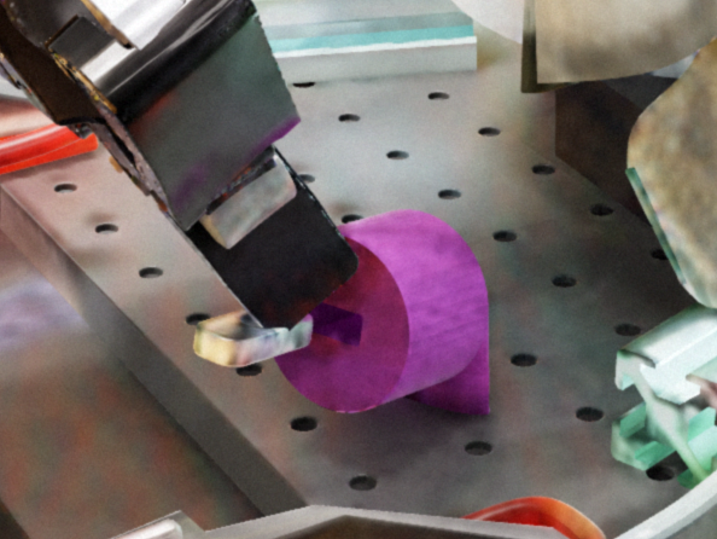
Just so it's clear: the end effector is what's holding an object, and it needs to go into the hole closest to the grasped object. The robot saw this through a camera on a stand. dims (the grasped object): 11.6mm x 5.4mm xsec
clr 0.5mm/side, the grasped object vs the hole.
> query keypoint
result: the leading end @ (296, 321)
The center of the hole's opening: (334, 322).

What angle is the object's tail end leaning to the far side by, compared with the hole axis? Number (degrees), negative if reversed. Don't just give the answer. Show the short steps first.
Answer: If it were straight, the object would be seen about 39° from end-on
It's seen about 40° from end-on
Its tail end leans 40 - 39 = 1° to the far side, so its leading end points to the near side
=> 1

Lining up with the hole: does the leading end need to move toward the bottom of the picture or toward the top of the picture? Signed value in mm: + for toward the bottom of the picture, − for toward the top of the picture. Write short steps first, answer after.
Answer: Leading end at (296, 321), hole at (334, 322)
Gap along the axis ≈ 11.8 mm
Pushed straight in, it lands at (333, 309)
Its miss has a component of 13.4 px toward the top of the picture
Scale that way ≈ 5.2 px/mm
Offset = 13.4 / 5.2 = 2.6 mm
=> 2.6

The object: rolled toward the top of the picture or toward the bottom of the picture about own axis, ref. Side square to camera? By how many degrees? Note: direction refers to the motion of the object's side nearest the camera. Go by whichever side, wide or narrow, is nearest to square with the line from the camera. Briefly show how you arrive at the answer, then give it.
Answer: Across its leading end, its midline runs from (294, 334) to (298, 307)
Square to the camera, that would run from (300, 334) to (292, 307)
So it's rolled about 31° toward the bottom of the picture
=> Down, 31°

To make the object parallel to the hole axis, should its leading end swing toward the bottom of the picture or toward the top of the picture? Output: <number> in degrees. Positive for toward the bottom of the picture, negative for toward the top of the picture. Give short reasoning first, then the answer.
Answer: Leading end at (296, 321)
20 mm back along its center line: (229, 341)
If it were straight, that would be at (230, 342)
The difference has a component of 0.8 px toward the top of the picture
At about 5.46 px/mm, that's 0.8 / 5.46 = 0.1 mm
Its tail end leans asin(0.1 / 20) = 0° that way
=> 0

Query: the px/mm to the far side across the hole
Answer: 4.1

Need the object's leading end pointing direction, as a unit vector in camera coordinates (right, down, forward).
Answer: [0.62, -0.18, 0.76]
